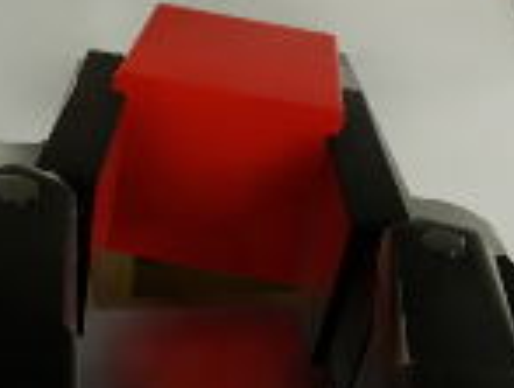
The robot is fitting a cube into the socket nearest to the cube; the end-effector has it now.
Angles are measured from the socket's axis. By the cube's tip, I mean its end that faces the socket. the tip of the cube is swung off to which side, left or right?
left
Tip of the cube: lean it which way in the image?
Right
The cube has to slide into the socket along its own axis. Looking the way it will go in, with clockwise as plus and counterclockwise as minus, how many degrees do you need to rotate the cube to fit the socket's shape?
-7.4°
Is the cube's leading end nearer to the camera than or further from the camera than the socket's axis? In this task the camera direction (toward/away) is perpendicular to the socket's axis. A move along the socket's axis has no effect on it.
nearer
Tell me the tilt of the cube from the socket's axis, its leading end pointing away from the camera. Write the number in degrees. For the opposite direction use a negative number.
0.2
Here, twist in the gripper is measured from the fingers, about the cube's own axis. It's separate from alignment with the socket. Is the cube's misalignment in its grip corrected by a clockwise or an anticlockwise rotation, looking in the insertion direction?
Anticlockwise
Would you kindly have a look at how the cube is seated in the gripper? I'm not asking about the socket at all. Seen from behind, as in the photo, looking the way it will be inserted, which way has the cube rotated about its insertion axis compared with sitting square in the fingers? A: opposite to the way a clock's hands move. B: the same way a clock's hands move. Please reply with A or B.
B
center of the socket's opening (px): [215, 235]
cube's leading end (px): [209, 215]
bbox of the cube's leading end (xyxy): [94, 153, 303, 289]
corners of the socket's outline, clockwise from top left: [128, 187], [298, 182], [322, 291], [112, 297]
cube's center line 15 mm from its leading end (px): [225, 132]
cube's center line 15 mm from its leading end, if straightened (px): [207, 130]
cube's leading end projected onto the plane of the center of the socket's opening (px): [210, 243]
